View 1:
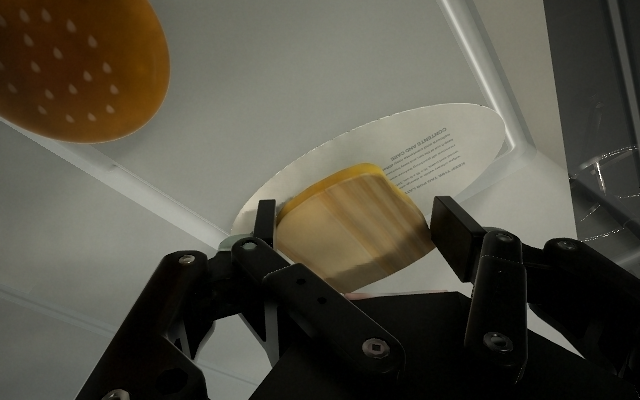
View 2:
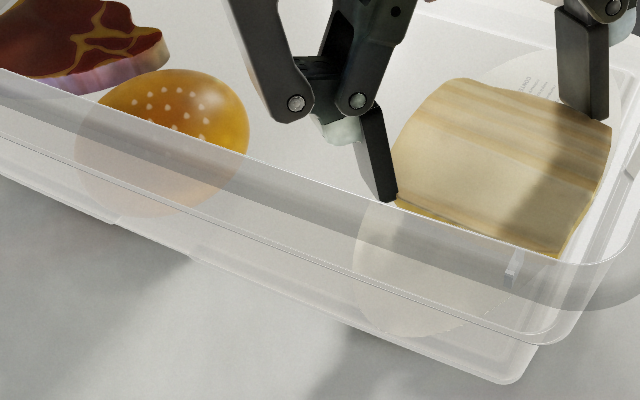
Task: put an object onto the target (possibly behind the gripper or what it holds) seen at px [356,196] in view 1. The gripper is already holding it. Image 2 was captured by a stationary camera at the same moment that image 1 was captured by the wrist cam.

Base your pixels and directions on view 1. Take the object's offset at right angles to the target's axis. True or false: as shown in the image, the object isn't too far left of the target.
False

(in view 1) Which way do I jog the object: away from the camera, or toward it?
toward

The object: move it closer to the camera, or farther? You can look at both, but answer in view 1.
Closer
